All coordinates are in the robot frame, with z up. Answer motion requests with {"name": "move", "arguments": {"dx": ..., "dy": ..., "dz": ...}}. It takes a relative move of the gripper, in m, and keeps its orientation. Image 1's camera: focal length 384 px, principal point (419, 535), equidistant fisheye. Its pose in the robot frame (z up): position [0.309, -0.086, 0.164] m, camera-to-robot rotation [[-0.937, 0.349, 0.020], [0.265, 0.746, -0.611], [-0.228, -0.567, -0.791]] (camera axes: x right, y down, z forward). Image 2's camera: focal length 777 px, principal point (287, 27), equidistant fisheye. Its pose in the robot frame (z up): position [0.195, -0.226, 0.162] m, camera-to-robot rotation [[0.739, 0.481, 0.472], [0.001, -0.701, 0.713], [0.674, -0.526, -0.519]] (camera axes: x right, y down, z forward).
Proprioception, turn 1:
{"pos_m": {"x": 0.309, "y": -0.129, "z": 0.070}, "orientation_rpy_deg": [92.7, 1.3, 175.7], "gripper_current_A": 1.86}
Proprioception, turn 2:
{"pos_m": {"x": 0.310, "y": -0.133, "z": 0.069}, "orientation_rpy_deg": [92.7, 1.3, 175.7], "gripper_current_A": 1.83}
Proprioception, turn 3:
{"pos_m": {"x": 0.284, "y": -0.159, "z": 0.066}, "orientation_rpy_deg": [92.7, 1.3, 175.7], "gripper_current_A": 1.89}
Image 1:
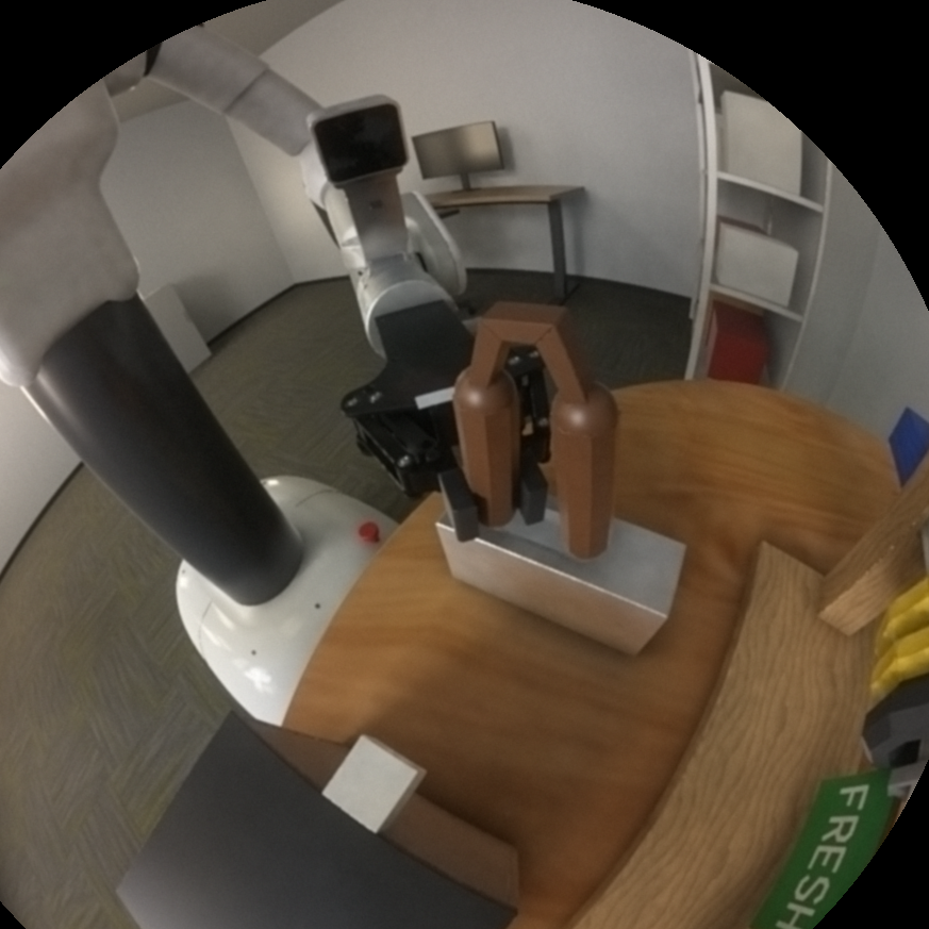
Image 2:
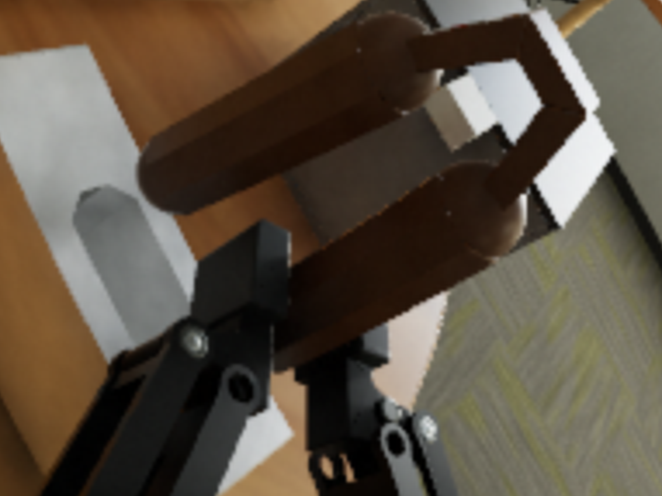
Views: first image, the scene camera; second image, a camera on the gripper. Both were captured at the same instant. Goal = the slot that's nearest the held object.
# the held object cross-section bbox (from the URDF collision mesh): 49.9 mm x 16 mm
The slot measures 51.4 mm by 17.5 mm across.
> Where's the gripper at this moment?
{"x": 0.284, "y": -0.159, "z": 0.066}
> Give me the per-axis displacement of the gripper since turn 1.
{"x": -0.025, "y": -0.030, "z": -0.004}
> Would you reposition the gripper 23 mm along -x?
{"name": "move", "arguments": {"dx": -0.023, "dy": 0.000, "dz": 0.000}}
